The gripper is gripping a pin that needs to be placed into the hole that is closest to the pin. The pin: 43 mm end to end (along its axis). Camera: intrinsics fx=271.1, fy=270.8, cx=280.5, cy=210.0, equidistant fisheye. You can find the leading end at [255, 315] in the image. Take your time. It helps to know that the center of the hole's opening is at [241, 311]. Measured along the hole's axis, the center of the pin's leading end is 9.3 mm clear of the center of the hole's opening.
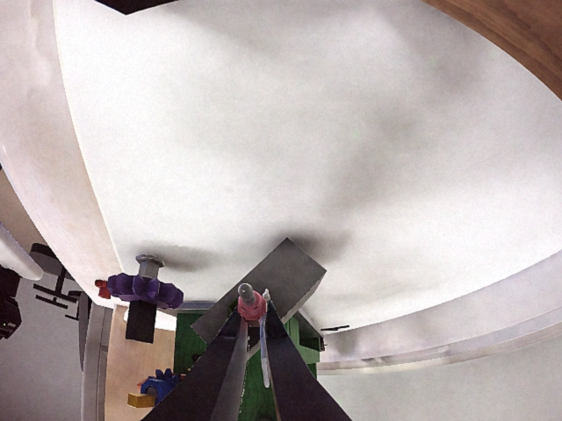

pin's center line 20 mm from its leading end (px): [251, 305]
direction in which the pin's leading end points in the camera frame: [-0.01, 0.53, 0.85]
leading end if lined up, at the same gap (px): [239, 308]
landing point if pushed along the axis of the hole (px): [257, 319]
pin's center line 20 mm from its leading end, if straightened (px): [252, 305]
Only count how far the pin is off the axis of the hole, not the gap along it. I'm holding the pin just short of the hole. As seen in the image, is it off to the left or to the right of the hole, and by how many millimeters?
To the right, 7.0 mm
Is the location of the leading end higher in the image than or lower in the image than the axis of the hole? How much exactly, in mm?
3.0 mm lower
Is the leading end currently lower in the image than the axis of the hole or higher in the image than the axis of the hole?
lower
